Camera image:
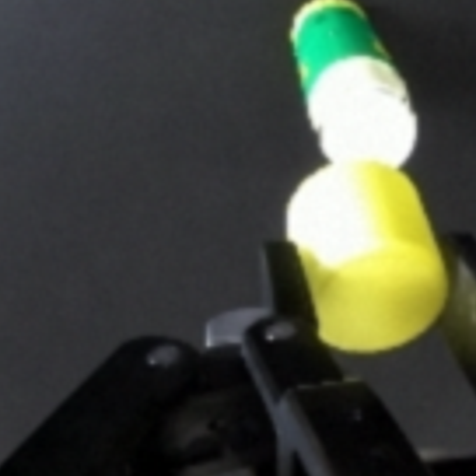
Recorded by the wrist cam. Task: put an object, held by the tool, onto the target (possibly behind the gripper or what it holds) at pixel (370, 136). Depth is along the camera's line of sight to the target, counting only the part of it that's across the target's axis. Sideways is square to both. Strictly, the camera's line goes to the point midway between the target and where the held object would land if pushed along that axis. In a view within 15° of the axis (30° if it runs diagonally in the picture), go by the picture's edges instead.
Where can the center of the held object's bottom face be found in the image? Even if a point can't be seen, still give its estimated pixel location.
[353, 215]
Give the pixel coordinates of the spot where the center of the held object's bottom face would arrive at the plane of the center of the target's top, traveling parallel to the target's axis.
[338, 155]
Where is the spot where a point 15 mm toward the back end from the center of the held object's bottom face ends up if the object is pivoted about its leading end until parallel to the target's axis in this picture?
[361, 248]
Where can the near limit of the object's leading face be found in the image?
[336, 163]
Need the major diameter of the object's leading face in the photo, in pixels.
134
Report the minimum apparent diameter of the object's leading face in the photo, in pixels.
105
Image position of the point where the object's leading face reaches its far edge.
[369, 263]
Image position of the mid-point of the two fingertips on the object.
[365, 277]
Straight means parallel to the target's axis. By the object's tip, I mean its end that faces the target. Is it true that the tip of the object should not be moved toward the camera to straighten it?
Yes
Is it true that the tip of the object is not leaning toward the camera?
No
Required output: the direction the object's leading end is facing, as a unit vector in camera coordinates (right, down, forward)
[-0.03, -0.59, 0.81]
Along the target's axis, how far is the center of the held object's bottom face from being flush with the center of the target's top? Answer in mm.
35.5 mm
